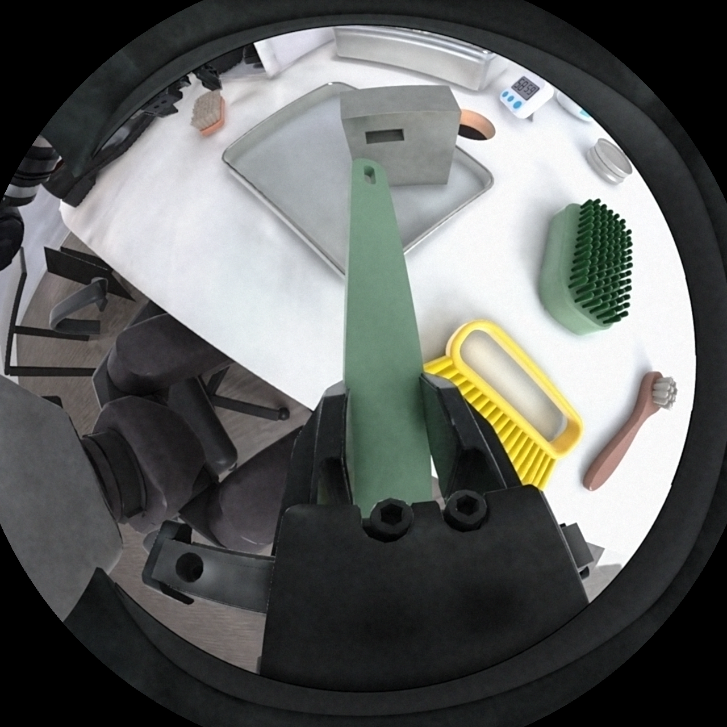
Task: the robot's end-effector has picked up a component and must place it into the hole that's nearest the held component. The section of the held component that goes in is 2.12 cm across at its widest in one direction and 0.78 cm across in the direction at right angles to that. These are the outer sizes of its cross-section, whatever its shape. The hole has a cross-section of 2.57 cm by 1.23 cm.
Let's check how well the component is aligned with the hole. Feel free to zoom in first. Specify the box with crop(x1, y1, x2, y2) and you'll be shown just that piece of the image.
crop(240, 100, 430, 290)
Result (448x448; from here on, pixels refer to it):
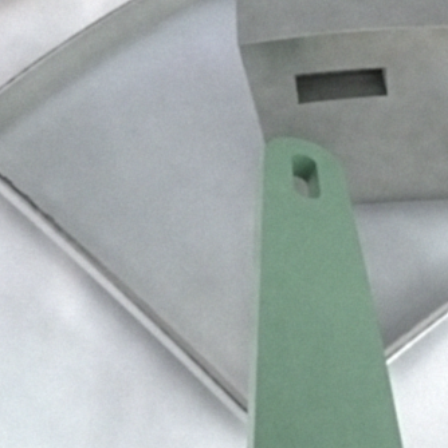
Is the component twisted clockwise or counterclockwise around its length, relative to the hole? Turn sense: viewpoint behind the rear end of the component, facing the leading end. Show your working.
Across its leading end, its midline runs from (278, 146) to (315, 154)
Matched to the hole, that would run from (277, 152) to (316, 147)
So it's rolled about 26° clockwise
Final answer: clockwise
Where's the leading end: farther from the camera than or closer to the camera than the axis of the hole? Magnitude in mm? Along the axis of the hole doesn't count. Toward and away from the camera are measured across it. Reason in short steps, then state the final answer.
Leading end at (297, 150), hole at (341, 85)
Gap along the axis ≈ 21.9 mm
Pushed straight in, it lands at (292, 100)
Its miss has a component of 10.3 px farther from the camera
Scale that way ≈ 2.4 px/mm
Offset = 10.3 / 2.4 = 4.3 mm
Final answer: 4.3 mm farther
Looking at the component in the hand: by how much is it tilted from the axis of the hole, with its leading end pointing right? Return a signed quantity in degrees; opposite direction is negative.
-1
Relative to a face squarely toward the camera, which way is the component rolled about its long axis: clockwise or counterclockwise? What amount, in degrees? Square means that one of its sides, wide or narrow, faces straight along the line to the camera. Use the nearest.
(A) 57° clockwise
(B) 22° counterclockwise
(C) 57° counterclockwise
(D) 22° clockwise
D
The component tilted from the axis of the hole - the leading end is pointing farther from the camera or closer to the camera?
farther
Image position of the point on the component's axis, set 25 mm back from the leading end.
(302, 202)
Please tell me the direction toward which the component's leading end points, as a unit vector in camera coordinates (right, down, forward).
[-0.05, -0.96, 0.26]
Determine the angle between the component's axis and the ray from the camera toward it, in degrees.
33
